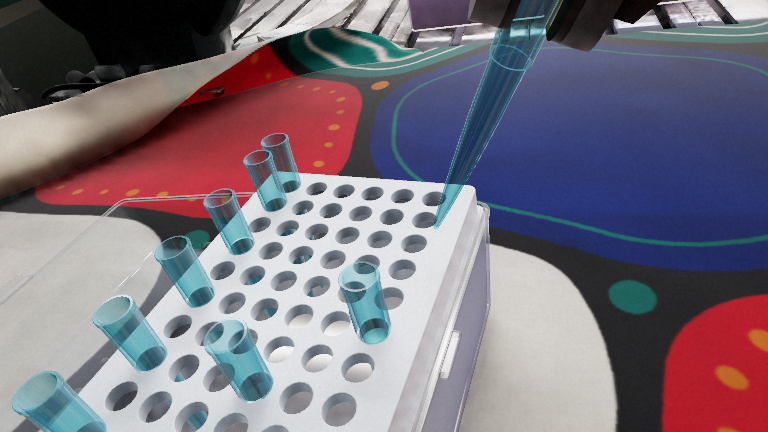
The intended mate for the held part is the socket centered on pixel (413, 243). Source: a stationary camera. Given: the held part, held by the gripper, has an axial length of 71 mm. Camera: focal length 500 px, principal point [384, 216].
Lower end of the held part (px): [435, 227]
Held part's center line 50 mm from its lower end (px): [506, 66]
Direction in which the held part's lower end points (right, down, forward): [-0.19, 0.62, 0.76]
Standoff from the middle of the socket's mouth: 9.2 mm
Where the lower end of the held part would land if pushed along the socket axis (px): [438, 253]
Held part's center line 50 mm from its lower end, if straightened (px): [409, 41]
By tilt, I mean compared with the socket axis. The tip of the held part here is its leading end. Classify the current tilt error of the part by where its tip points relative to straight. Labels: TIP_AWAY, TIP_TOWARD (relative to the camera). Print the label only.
TIP_AWAY
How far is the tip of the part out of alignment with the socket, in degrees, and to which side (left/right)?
20 degrees, left
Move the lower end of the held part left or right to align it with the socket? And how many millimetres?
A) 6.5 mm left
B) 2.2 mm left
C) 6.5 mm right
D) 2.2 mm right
A
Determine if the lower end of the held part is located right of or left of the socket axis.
Right
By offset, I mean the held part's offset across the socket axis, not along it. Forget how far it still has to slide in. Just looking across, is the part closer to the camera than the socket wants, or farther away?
closer
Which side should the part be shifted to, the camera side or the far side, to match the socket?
The far side, 5.6 mm.
